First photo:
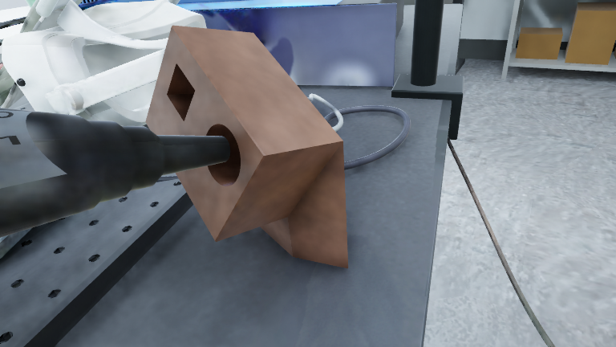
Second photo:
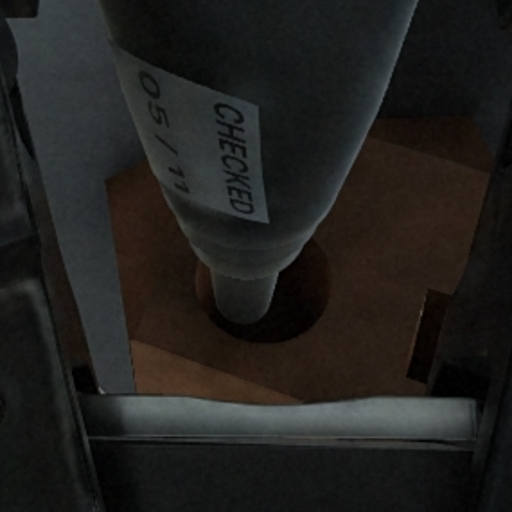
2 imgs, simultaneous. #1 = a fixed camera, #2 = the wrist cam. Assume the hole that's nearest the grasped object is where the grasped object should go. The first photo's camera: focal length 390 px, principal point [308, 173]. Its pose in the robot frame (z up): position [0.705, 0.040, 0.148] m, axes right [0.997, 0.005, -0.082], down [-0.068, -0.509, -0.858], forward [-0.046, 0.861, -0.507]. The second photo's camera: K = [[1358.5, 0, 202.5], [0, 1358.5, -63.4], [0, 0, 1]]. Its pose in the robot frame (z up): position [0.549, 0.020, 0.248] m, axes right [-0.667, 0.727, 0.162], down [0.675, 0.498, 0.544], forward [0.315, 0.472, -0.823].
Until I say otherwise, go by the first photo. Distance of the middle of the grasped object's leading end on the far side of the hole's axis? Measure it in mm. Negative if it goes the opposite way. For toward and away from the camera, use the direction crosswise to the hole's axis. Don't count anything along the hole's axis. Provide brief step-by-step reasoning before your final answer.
The first photo: leading end at [222, 149], hole at [221, 155]
The second photo: leading end at [243, 297], hole at [263, 278]
Let g be the gap along the axis, d the offset away from the first photo's camera, and s the offset downward in the first photo
s ≈ -2.4 mm
In the first photo it looks -0.8 mm out along the axis: 0.84 g + 0.54 d = -0.8
In the second photo it looks -3.6 mm across the axis (right is positive): 0.82 d - 0.57 s = -3.6
Solving: g = 2.9 mm, d = -6.1 mm
Answer: -6.1
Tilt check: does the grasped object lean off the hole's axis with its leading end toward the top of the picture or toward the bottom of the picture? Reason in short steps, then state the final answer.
Leading end at [222, 149]
50 mm back along its center line: [79, 163]
If it were straight, that would be at [79, 171]
The difference has a component of 8.2 px toward the top of the picture
At about 3.43 px/mm, that's 8.2 / 3.43 = 2.4 mm
Its rear end leans asin(2.4 / 50) = 3° that way, so its leading end points toward the bottom of the picture
Answer: Down
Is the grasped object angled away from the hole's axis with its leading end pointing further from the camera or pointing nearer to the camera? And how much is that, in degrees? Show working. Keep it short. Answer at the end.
If it were straight, the grasped object would be seen about 57° from end-on
It's seen about 56° from end-on
Its rear end leans 57 - 56 = 1° nearer to the camera, so its leading end points further from the camera
Answer: Further, 1°
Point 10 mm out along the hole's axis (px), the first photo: [199, 159]
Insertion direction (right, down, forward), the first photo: [0.69, -0.18, 0.70]
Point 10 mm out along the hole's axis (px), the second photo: [264, 252]
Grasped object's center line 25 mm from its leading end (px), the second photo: [244, 236]
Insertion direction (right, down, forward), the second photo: [0.02, 0.66, 0.75]
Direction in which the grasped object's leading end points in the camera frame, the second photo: [0.01, 0.62, 0.79]
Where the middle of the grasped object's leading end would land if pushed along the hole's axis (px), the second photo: [242, 304]
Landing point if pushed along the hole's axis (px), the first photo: [228, 148]
